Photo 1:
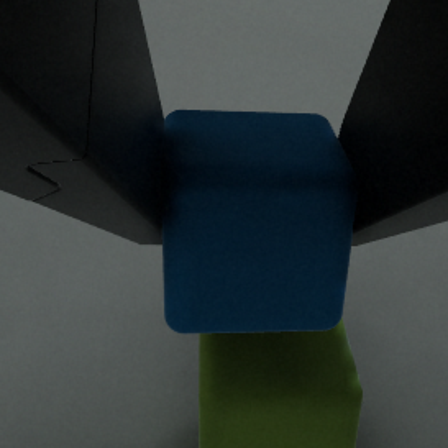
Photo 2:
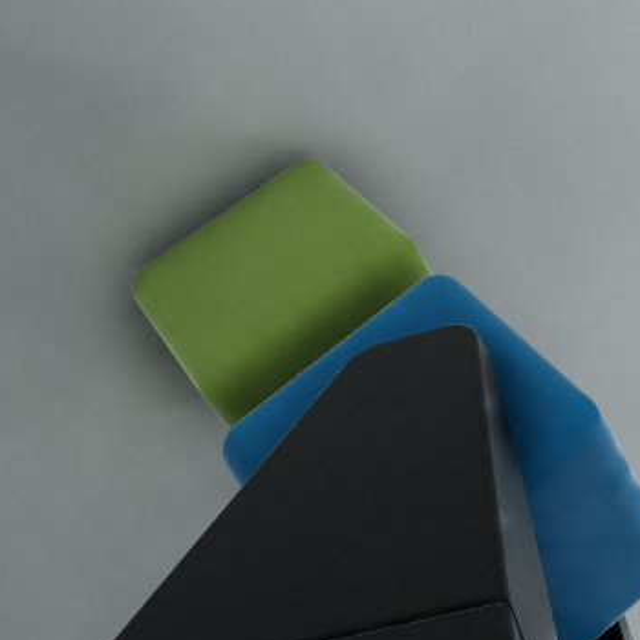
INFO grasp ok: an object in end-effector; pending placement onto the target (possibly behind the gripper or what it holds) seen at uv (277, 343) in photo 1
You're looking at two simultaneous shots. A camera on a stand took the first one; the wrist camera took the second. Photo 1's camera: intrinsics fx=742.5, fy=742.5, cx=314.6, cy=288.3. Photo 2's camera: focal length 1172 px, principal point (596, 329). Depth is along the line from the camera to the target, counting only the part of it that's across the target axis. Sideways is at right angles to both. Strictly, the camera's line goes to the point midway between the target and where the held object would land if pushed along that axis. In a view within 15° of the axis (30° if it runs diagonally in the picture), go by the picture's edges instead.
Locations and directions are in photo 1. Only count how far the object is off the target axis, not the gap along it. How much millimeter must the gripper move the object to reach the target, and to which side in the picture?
5.3 mm to the right
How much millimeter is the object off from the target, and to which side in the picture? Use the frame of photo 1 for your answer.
5.3 mm to the left
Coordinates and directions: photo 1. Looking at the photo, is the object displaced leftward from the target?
Yes
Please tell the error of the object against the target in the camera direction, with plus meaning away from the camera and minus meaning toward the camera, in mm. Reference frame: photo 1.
-1.6 mm
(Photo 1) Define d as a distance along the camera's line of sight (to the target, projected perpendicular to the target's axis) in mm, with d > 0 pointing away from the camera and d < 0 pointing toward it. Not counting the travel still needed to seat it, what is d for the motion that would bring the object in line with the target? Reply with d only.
1.6
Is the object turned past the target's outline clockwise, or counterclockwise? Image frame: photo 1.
counterclockwise
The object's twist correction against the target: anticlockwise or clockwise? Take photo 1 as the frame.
The twist correction is clockwise.
